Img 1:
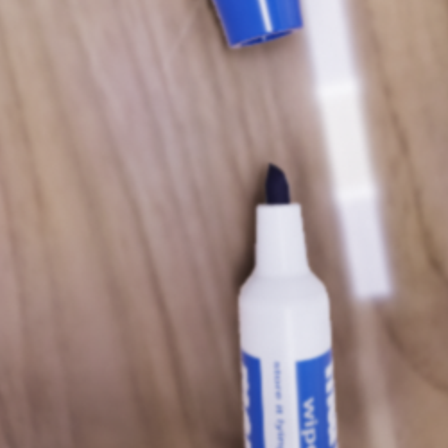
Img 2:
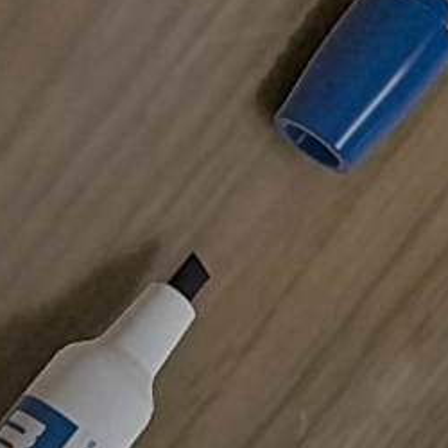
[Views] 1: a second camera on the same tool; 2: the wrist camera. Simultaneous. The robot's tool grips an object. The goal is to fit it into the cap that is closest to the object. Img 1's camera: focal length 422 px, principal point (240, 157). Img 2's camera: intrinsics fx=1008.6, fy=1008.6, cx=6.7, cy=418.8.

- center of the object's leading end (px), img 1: (273, 162)
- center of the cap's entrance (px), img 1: (266, 38)
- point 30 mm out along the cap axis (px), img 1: (299, 181)
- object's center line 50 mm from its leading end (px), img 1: (286, 409)
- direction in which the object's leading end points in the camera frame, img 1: [-0.05, -1.00, 0.05]
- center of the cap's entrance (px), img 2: (311, 146)
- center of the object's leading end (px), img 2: (201, 255)
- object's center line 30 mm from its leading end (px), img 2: (87, 397)
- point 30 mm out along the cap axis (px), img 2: (193, 294)
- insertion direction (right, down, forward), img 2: [0.61, -0.78, -0.14]
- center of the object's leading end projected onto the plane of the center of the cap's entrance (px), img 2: (300, 131)
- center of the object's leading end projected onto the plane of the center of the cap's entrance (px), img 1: (245, 43)

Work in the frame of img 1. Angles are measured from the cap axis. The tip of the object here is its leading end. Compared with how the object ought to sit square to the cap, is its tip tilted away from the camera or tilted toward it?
Away from the camera

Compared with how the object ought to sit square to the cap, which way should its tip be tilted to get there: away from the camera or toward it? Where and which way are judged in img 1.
Toward it

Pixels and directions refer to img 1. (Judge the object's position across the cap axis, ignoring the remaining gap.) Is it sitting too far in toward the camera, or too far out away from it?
Too far in toward the camera

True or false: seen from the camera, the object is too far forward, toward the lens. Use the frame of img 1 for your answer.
True

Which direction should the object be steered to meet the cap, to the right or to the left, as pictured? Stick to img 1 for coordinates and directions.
It should be steered to the right.

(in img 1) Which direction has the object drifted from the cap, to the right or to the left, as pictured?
It has drifted to the left.
